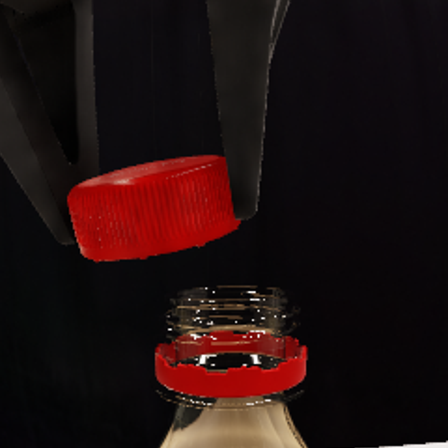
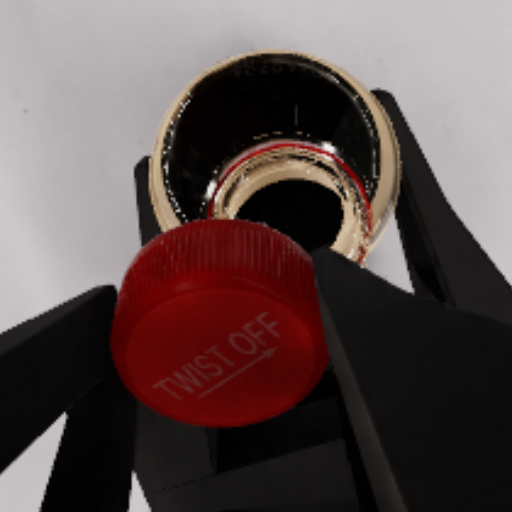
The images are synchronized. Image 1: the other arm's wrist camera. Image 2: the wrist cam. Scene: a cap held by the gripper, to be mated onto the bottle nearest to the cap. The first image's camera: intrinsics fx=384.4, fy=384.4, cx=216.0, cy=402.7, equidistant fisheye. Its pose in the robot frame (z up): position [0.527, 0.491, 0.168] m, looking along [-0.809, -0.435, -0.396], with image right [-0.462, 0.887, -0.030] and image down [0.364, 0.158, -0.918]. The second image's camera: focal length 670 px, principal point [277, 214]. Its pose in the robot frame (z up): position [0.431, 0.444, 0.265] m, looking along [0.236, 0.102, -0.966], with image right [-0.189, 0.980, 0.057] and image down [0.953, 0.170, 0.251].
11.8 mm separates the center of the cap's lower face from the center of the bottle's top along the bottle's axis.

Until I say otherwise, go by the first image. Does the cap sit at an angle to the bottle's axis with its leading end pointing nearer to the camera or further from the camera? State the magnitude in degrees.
Further, 18°
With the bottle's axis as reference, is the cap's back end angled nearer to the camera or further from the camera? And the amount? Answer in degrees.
Nearer, 18°
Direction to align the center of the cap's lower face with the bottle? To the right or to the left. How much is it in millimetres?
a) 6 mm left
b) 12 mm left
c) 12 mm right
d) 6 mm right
c
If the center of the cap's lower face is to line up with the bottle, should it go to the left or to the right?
Right
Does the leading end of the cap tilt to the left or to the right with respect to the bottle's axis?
Right
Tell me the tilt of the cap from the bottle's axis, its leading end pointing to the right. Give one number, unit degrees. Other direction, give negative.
7
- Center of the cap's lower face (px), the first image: [160, 232]
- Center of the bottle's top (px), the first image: [229, 291]
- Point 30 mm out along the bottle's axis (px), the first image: [224, 138]
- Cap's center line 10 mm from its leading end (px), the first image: [150, 181]
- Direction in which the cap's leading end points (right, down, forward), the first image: [0.13, 0.74, 0.66]
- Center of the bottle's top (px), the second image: [294, 244]
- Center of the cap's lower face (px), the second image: [223, 299]
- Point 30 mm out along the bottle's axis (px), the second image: [314, 316]
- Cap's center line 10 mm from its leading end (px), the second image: [221, 347]
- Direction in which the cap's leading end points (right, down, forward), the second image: [-0.05, -0.55, 0.83]
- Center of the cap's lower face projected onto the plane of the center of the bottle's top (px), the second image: [224, 272]
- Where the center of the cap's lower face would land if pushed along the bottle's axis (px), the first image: [163, 294]
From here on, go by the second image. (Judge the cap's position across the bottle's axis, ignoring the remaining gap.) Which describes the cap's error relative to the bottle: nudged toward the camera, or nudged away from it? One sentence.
It's nudged away from the camera.
